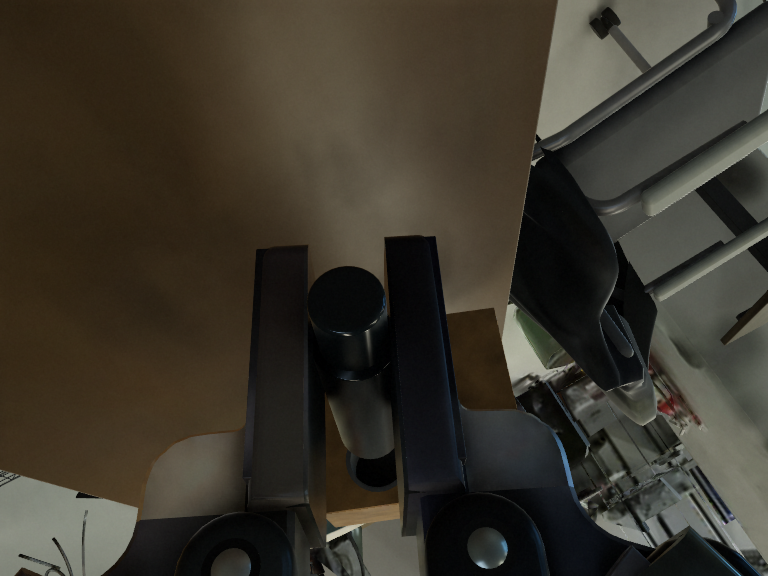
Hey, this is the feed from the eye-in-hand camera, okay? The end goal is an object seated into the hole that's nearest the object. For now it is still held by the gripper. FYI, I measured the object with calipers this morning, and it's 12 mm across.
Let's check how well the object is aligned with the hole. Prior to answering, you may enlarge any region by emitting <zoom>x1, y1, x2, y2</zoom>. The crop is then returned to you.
<zoom>290, 350, 490, 550</zoom>
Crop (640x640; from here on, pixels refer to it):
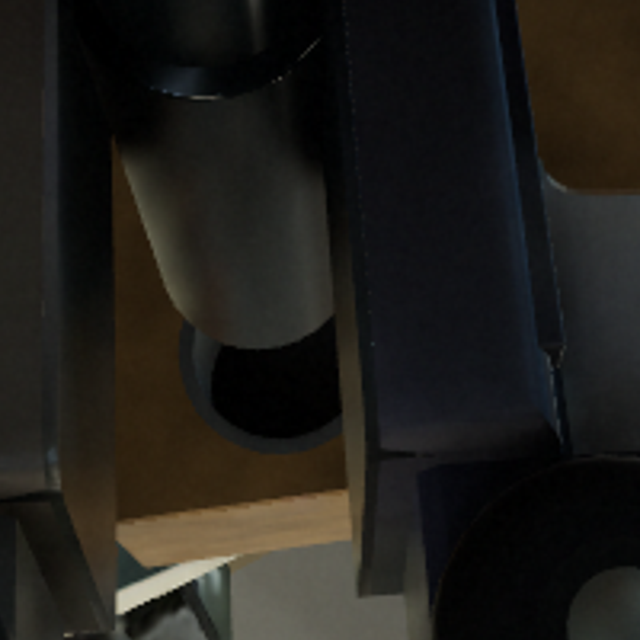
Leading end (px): [258, 251]
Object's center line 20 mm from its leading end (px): [237, 142]
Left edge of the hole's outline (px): [192, 349]
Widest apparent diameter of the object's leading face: 198 px
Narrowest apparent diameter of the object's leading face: 192 px
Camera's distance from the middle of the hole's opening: 16.1 cm
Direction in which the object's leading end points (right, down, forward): [0.04, 0.48, 0.88]

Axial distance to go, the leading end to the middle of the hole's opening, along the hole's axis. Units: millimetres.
Hard to tell from nearly end-on: probably 26 to 43 mm. A side view would help.
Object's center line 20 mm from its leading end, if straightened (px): [229, 151]
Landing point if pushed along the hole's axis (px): [294, 372]

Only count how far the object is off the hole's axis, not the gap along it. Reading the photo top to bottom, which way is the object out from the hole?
Toward the bottom

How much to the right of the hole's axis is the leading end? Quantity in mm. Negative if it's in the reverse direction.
1.1

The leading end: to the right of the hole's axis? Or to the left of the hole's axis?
Right

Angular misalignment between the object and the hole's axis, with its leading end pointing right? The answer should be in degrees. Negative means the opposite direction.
-1

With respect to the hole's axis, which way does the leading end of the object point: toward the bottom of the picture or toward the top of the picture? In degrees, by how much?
1 degree down

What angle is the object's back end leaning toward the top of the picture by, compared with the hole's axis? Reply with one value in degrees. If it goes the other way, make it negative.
1
